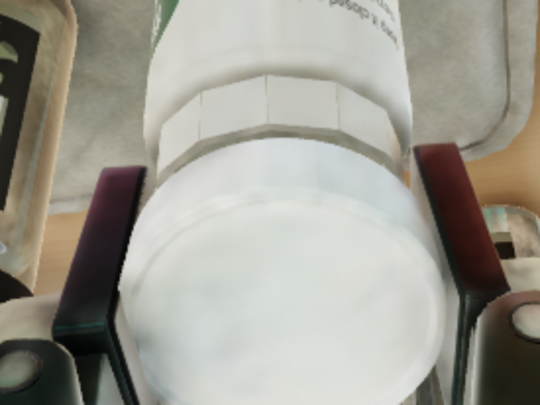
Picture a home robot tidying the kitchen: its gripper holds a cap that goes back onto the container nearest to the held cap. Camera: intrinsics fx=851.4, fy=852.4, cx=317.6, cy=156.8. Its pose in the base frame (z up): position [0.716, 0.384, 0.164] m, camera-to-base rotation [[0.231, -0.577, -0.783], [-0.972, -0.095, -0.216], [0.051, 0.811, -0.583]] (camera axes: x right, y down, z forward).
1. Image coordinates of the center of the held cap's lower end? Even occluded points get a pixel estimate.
(283, 269)
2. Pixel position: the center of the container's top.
(279, 200)
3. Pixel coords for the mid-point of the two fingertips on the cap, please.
(282, 200)
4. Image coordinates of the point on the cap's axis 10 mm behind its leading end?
(284, 318)
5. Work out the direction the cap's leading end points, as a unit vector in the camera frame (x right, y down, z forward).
[-0.05, -0.51, 0.86]
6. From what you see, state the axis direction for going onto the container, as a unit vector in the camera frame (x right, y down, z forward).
[-0.05, -0.81, 0.58]
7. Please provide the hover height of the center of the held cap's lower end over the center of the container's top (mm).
10.9 mm
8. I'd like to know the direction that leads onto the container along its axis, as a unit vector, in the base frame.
[0.00, 0.00, -1.00]
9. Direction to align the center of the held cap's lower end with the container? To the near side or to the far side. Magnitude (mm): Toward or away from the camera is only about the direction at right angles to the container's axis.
Near side, 0.4 mm
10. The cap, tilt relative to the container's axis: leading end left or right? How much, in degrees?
0°
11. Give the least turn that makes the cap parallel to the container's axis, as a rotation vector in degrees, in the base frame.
[5, -23, 0]
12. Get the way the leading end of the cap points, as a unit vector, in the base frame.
[-0.39, -0.09, -0.92]
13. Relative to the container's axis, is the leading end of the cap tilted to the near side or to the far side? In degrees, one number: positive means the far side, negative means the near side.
23
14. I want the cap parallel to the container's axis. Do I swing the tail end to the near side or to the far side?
Far side
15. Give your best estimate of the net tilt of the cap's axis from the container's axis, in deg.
23°
